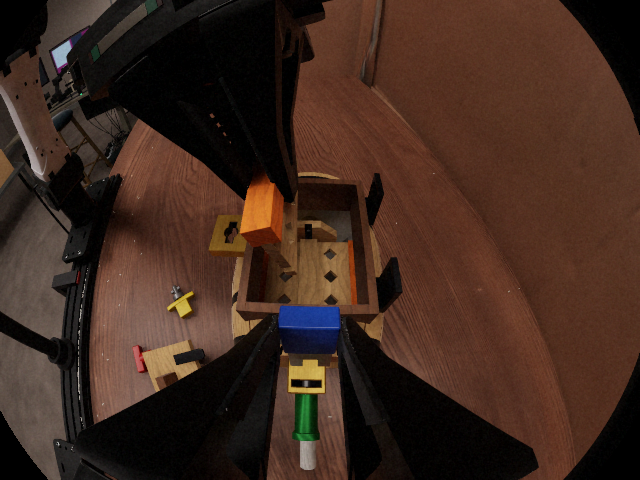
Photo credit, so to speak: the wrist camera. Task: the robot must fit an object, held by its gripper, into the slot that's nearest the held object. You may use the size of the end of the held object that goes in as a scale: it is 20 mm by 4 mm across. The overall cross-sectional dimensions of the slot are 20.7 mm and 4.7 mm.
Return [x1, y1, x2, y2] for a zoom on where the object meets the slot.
[250, 310, 360, 420]
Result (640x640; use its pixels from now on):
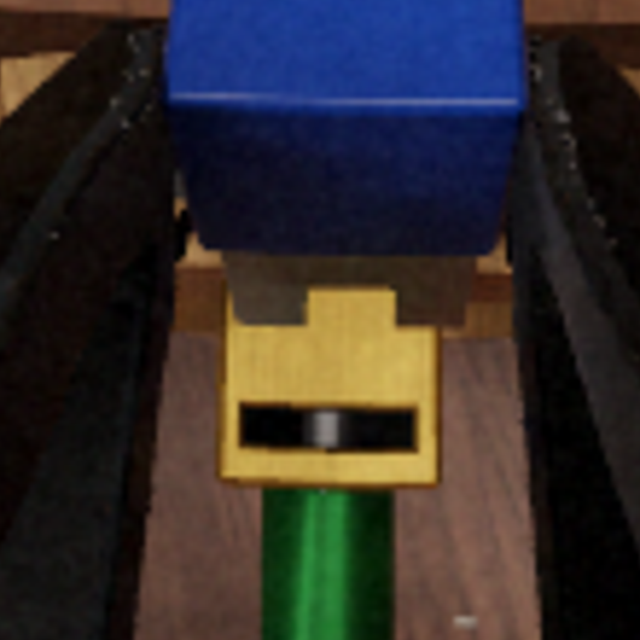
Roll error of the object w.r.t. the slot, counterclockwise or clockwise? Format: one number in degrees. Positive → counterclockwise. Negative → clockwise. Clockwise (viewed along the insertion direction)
0
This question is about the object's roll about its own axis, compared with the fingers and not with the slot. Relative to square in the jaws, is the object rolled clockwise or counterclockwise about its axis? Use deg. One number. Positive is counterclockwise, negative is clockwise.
1
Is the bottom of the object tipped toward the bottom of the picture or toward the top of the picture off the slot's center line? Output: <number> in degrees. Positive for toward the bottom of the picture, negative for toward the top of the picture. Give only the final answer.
15
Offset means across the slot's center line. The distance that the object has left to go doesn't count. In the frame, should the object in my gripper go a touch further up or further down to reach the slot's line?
down
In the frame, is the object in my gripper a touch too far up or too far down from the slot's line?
up
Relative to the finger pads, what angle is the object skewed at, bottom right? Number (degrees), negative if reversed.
0
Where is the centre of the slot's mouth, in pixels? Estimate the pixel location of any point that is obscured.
[329, 428]
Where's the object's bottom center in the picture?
[350, 318]
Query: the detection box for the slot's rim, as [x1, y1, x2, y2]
[241, 404, 416, 449]
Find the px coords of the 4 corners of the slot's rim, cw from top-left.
[242, 404], [416, 407], [416, 449], [241, 446]
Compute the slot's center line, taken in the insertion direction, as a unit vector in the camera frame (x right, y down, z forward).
[-0.05, 0.55, 0.83]
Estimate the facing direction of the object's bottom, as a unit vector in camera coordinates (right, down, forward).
[-0.03, 0.74, 0.67]
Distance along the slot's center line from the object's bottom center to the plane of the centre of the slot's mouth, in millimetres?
Can't tell exactly when looking along the axis: roughly 45 to 65 mm. A side view would settle it.
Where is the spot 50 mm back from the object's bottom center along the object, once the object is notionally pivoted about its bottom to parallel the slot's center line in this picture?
[361, 246]
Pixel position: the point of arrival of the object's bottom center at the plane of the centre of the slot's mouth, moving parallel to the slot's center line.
[345, 353]
